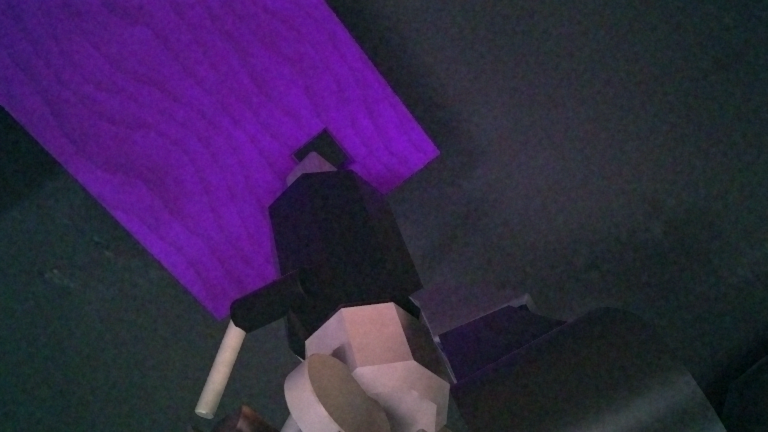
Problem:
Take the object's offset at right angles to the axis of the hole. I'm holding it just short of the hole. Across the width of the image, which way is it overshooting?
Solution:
To the left.
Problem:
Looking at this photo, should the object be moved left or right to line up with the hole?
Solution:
It should be moved right.
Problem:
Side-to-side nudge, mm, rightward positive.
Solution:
2.9 mm
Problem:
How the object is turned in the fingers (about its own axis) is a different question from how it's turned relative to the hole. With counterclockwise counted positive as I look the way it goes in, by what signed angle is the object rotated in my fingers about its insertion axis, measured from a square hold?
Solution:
14°
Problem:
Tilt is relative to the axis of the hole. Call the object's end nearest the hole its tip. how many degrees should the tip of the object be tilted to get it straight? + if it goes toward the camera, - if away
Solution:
-11°
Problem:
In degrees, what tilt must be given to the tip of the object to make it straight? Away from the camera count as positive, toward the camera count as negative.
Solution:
+11°
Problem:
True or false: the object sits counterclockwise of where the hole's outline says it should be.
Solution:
True.
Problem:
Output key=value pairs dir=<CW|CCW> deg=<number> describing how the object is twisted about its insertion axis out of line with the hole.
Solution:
dir=CCW deg=9
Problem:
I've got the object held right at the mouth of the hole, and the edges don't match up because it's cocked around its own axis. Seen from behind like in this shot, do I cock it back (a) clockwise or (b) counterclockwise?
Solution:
a
